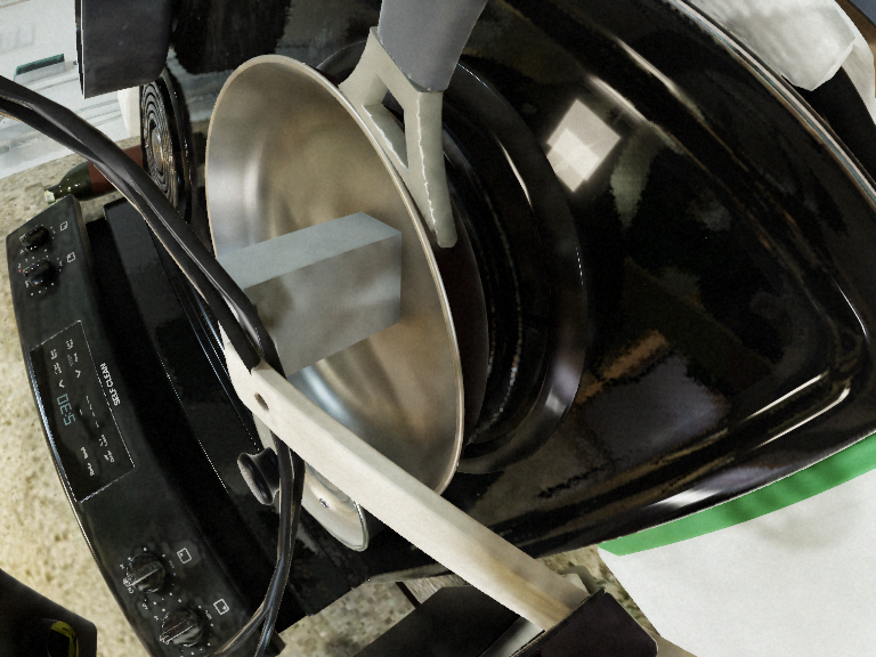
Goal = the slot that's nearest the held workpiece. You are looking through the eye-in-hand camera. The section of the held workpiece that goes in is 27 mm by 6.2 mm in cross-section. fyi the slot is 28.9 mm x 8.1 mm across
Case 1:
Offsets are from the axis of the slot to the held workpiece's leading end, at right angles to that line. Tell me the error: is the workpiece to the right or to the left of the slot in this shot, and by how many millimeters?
To the left, 15.0 millimeters
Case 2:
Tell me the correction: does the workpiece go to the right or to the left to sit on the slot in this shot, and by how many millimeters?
To the right, 15.0 millimeters
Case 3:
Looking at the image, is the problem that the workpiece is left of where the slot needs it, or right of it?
It's left of it.
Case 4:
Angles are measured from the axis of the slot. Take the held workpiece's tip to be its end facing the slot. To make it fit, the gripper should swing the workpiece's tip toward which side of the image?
Right
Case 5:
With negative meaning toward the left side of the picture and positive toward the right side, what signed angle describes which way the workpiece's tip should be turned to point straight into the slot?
+6°
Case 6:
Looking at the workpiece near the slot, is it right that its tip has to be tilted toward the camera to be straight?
No
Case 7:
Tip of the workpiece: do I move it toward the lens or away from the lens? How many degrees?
Away from the lens, 7°
